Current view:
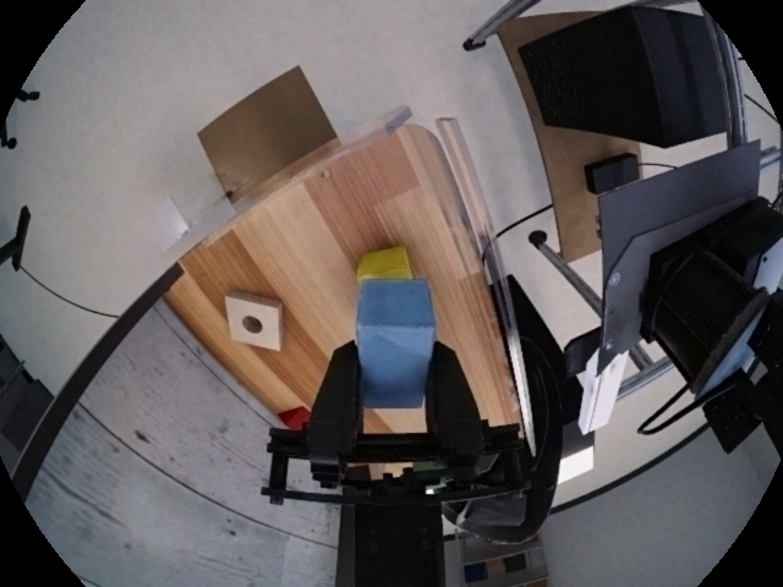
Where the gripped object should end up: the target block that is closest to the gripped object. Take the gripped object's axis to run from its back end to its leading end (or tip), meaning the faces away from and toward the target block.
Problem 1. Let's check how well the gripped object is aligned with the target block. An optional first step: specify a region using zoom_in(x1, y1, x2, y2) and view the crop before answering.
zoom_in(250, 150, 510, 410)
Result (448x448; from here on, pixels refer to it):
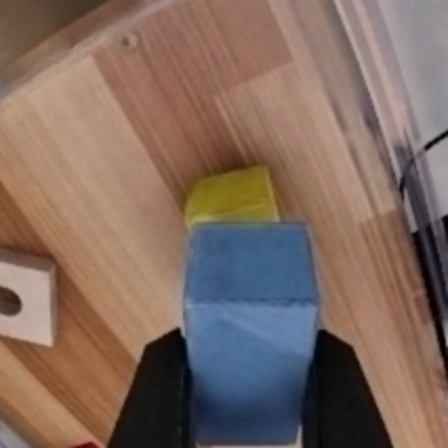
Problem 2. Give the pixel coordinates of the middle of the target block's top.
(248, 283)
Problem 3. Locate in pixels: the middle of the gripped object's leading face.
(247, 305)
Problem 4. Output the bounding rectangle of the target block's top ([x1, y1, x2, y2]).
[181, 198, 303, 351]
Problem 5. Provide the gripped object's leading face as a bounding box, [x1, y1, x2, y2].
[191, 219, 307, 369]
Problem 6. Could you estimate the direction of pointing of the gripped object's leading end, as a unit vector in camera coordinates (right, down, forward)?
[-0.01, -0.62, 0.78]
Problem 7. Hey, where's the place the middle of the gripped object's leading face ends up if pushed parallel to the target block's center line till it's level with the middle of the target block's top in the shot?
(246, 253)
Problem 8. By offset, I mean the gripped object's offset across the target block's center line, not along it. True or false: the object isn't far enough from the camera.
True
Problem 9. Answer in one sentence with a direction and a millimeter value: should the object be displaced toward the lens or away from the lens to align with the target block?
It should be displaced 12.5 mm away from the lens.
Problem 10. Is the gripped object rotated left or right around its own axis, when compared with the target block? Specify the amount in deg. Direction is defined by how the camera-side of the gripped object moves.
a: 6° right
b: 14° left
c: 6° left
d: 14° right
d
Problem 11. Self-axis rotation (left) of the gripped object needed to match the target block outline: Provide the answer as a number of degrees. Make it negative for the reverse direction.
14
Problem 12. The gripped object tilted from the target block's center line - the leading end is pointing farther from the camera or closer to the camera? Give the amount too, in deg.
5° closer
